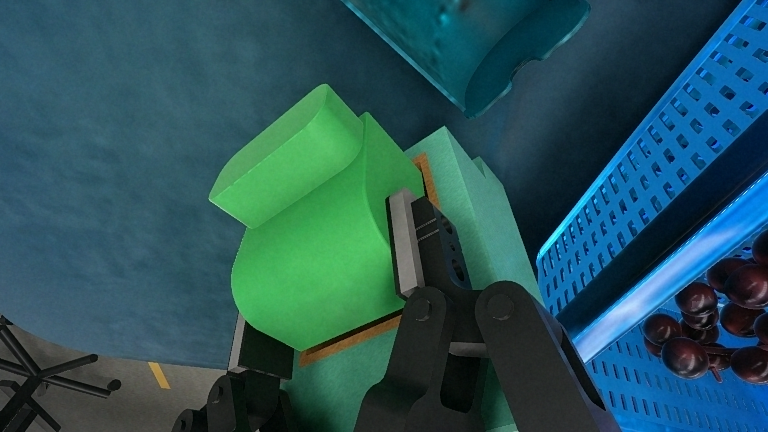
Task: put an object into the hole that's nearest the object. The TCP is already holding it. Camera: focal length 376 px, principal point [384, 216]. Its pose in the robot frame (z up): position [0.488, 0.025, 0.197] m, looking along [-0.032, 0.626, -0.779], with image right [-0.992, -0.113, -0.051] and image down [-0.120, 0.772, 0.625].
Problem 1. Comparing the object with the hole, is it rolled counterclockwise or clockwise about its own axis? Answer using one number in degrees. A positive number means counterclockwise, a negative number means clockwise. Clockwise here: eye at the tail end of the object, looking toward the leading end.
-1

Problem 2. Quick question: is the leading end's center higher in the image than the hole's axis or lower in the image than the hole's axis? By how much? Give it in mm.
Lower, 1.5 mm

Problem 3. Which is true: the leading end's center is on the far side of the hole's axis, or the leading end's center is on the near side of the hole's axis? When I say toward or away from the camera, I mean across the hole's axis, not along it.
Near side

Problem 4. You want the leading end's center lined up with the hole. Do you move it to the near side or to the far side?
Far side

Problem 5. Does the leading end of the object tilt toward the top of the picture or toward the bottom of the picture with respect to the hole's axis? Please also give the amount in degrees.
Down, 4 degrees

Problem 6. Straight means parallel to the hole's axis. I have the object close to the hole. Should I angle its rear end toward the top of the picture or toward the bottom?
Bottom

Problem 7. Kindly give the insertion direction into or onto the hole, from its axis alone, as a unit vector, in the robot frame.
[-0.68, 0.71, -0.21]

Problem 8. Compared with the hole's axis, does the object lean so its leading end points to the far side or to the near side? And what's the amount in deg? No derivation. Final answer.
Near side, 5 degrees

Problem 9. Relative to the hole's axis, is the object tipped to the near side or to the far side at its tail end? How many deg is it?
Far side, 5 degrees

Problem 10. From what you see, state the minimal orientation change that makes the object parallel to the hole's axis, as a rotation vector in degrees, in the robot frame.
[-4, -4, 0]

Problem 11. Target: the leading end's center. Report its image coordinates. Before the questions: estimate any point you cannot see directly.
[364, 256]

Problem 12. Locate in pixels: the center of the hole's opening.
[366, 253]

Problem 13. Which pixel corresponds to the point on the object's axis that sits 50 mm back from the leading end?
[269, 180]

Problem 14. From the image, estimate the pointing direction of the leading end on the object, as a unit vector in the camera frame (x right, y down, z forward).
[0.61, 0.57, 0.55]

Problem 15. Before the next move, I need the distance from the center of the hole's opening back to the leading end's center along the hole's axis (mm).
4.3 mm

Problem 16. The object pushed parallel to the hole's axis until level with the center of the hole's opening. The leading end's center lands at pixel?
[371, 260]
